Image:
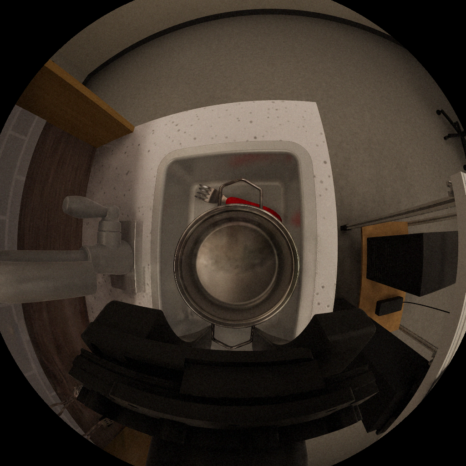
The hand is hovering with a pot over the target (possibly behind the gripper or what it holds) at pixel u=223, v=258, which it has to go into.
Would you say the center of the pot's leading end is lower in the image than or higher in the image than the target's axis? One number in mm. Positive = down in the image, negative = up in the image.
+4.1

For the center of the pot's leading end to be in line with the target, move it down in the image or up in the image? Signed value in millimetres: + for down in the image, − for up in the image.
-4.1

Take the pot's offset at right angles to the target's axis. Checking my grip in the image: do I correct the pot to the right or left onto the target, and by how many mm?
Left, 15.4 mm

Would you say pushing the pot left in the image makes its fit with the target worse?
No

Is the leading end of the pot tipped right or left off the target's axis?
Left

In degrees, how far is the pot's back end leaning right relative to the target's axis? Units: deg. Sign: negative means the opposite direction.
+10
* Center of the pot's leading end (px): [236, 264]
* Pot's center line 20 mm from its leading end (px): [236, 266]
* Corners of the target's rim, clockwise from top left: [166, 160], [297, 150], [290, 360], [163, 342]
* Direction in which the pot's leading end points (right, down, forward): [0.01, 0.09, 1.00]

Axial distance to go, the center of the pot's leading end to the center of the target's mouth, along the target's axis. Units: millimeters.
Hard to tell from nearly end-on: roughly 4 to 23 mm. A look from the side would settle it.
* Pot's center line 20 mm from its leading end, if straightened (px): [232, 267]
